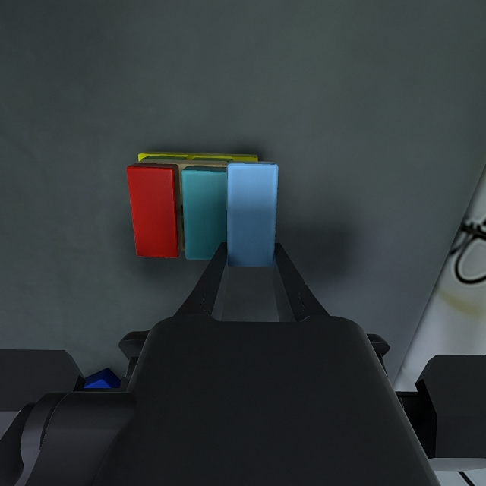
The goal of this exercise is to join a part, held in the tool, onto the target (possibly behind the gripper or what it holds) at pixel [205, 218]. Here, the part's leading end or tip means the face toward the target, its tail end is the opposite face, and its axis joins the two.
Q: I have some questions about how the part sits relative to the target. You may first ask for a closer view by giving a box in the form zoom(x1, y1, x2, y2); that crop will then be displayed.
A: zoom(140, 120, 370, 350)
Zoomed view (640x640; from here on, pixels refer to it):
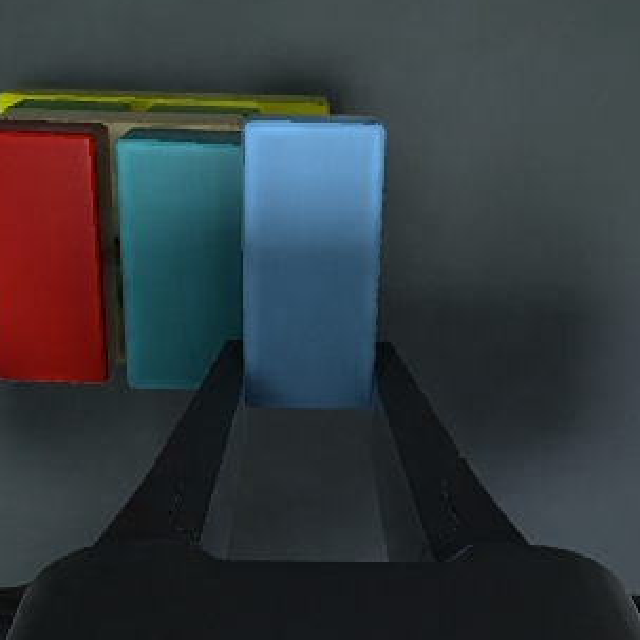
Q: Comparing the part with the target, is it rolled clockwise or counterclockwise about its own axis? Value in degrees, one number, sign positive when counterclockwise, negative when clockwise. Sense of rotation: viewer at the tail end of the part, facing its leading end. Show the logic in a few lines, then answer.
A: Across its leading end, its midline runs from (246, 254) to (371, 255)
Matched to the target, that would run from (246, 252) to (371, 257)
So it's rolled about 1° counterclockwise
Answer: 1
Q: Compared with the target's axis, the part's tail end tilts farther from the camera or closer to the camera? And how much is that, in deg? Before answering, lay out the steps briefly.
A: Leading end at (309, 254)
10 mm back along its center line: (310, 266)
If it were straight, that would be at (310, 270)
The difference has a component of 3.7 px closer to the camera
At about 4.91 px/mm, that's 3.7 / 4.91 = 0.8 mm
Its tail end leans asin(0.8 / 10) = 5° that way, so its leading end points farther from the camera
Answer: Closer, 5 deg
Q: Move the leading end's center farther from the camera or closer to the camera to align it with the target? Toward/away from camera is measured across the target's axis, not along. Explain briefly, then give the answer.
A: Leading end at (309, 254), target at (182, 274)
Gap along the axis ≈ 2.9 mm
Pushed straight on, it lands at (308, 250)
Its miss has a component of 44.4 px closer to the camera
Scale that way ≈ 4.53 px/mm
Offset = 44.4 / 4.53 = 9.8 mm
Answer: Farther
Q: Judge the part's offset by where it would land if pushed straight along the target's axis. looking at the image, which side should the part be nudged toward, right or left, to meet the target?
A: left
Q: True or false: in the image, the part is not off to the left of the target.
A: True
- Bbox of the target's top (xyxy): [112, 137, 247, 394]
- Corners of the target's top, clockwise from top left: (112, 137), (247, 142), (244, 394), (125, 390)
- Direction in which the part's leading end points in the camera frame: [0.00, -0.33, 0.94]
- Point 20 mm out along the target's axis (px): (169, 309)
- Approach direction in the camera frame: [0.00, -0.40, 0.91]
